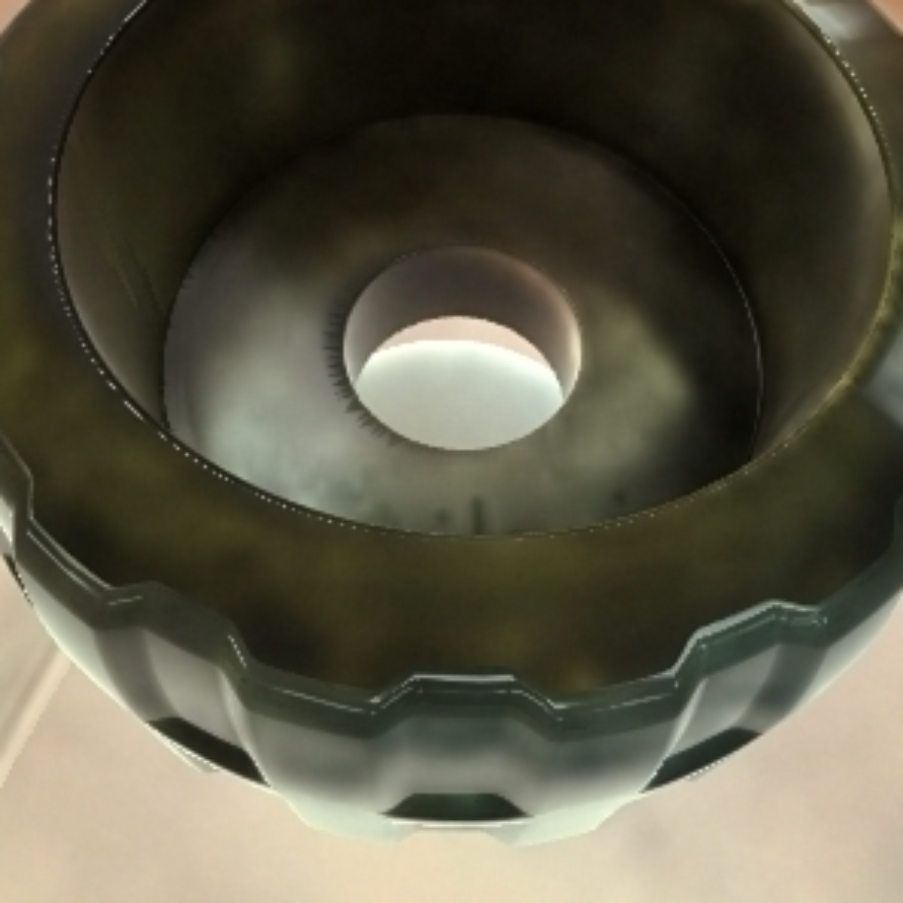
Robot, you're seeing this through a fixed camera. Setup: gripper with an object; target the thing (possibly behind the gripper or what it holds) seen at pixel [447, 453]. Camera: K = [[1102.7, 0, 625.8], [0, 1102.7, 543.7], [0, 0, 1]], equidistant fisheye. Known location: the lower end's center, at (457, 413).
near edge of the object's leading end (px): (450, 852)
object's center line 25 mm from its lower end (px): (476, 189)
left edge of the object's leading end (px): (47, 403)
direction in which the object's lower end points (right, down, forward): [-0.17, 0.36, 0.92]
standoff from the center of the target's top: 10 mm
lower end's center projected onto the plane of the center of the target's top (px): (455, 472)
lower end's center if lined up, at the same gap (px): (449, 392)
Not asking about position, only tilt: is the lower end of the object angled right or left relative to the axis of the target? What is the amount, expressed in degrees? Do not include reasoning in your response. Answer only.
left, 1°
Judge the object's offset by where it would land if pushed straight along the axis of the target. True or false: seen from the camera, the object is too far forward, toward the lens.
True
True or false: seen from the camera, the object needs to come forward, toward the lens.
False
